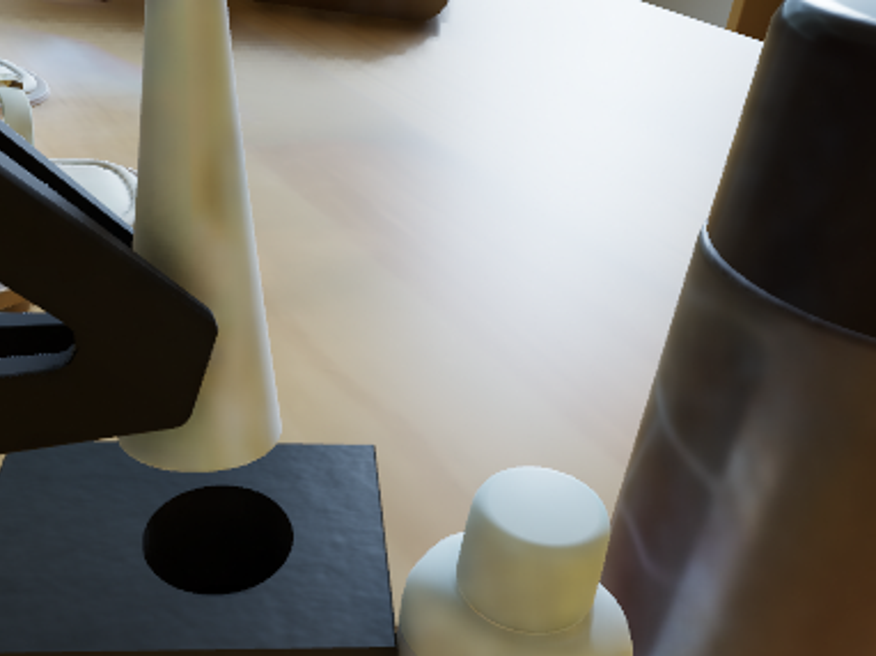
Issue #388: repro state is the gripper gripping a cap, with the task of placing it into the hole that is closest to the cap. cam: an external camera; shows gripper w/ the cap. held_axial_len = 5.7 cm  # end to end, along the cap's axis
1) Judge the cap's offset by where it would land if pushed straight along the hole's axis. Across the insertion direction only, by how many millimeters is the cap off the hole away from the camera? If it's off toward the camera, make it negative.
-1.7 mm
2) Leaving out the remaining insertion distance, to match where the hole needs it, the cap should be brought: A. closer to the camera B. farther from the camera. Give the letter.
B
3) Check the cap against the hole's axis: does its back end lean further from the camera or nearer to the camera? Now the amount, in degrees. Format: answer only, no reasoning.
12° further
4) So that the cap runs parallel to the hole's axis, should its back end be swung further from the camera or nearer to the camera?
Nearer
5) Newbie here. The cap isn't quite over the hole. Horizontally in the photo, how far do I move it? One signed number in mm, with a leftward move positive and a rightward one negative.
-1.8 mm
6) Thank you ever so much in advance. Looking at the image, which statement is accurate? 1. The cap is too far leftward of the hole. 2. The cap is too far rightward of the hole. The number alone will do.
1
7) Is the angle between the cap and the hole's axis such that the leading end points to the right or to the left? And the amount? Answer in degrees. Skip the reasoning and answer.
1° left
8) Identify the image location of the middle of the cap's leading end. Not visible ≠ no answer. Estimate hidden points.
(200, 436)
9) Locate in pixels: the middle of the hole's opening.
(218, 536)
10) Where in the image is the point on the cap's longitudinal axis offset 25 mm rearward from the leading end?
(194, 256)
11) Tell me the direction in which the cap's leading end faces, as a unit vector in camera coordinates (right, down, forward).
[-0.06, 0.91, 0.42]
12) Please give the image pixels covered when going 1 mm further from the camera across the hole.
4.5
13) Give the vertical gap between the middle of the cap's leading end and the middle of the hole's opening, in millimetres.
20.6
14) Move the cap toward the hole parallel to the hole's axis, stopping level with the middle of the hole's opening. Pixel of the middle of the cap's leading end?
(207, 544)
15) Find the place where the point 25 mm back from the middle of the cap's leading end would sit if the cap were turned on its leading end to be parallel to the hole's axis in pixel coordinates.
(191, 271)
